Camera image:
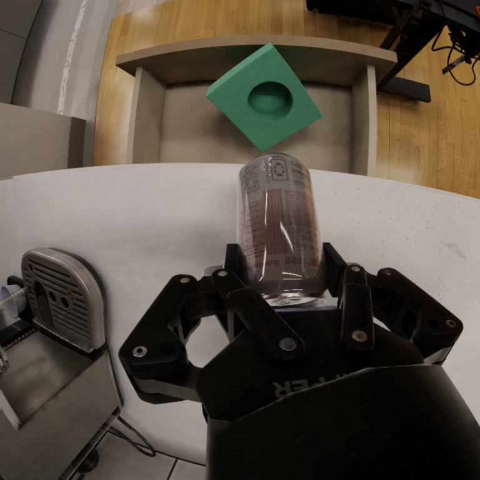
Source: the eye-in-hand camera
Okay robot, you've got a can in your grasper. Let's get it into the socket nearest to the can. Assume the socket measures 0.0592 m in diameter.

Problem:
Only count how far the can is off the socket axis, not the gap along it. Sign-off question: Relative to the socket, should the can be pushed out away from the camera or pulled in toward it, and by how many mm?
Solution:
Out away from the camera, 6.4 mm
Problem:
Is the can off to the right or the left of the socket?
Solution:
It's off to the left.
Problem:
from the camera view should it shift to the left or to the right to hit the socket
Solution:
to the right
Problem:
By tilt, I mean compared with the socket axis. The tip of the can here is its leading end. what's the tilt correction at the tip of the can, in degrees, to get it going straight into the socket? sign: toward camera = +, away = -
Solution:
-10°
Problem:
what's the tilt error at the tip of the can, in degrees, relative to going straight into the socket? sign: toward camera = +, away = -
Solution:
+10°
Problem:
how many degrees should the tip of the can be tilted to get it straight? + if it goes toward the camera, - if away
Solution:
-10°
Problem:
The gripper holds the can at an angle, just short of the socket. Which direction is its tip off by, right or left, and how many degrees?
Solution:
Right, 4 degrees
